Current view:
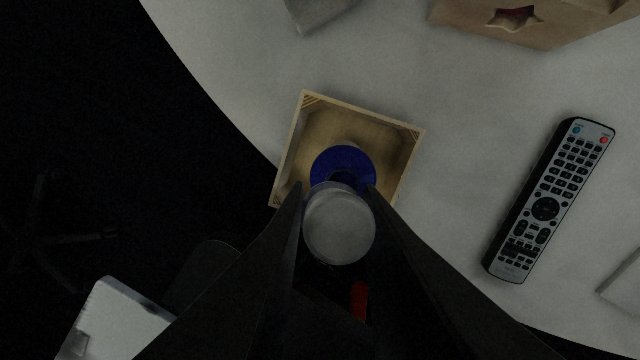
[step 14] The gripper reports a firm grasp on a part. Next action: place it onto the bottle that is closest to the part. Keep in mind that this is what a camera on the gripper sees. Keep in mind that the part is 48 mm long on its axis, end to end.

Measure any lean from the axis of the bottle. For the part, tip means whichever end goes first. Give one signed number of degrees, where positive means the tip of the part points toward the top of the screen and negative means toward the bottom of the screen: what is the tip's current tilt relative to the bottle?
-11

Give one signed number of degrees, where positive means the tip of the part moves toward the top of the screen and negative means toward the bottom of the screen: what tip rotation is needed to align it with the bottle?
11

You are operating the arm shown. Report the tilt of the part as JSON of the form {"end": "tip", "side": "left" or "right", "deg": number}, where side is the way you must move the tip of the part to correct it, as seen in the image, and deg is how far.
{"end": "tip", "side": "right", "deg": 7}

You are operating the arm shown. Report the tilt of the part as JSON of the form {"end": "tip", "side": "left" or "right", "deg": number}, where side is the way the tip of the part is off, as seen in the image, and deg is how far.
{"end": "tip", "side": "left", "deg": 7}

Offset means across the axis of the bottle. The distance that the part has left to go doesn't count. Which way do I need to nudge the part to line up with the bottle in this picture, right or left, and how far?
Right, 6 mm

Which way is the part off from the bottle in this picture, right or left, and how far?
Left, 6 mm

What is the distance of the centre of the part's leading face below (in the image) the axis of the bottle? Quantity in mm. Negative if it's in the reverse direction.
+4
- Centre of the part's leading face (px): [329, 210]
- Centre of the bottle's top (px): [342, 186]
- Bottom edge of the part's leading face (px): [330, 239]
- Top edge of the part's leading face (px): [329, 181]
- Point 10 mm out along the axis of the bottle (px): [342, 189]
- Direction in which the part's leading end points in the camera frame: [-0.03, 0.01, 1.00]
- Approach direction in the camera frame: [0.10, -0.19, 0.98]

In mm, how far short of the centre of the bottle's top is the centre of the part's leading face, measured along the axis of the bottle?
Hard to tell from nearly end-on: about 26 to 42 mm. A look from the side would help.
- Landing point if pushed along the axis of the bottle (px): [333, 192]
